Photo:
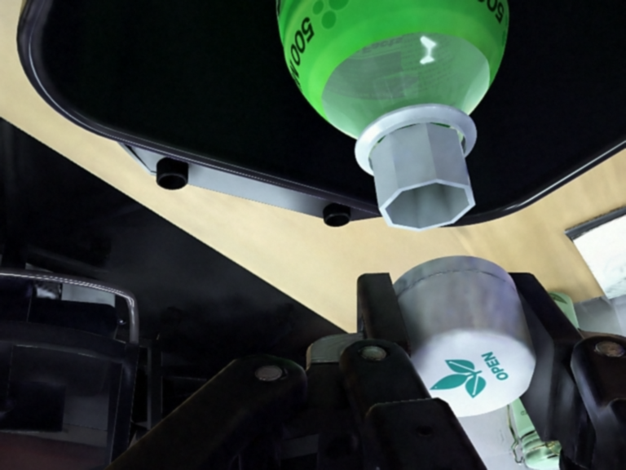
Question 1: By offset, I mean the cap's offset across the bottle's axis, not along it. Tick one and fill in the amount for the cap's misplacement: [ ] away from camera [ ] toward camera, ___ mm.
Toward camera, 5.0 mm
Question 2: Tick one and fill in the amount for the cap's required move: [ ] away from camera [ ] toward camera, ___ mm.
Away from camera, 5.0 mm
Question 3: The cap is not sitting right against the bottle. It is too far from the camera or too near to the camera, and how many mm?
Too near to the camera, by 5.0 mm.
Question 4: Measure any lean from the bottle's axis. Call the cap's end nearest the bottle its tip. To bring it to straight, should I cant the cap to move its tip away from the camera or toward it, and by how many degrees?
Tip toward the camera, 19°
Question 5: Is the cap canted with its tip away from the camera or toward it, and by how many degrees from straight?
Tip away from the camera, 19°
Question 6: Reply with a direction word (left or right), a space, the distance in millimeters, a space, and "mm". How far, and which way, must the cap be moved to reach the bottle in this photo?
left 0.8 mm
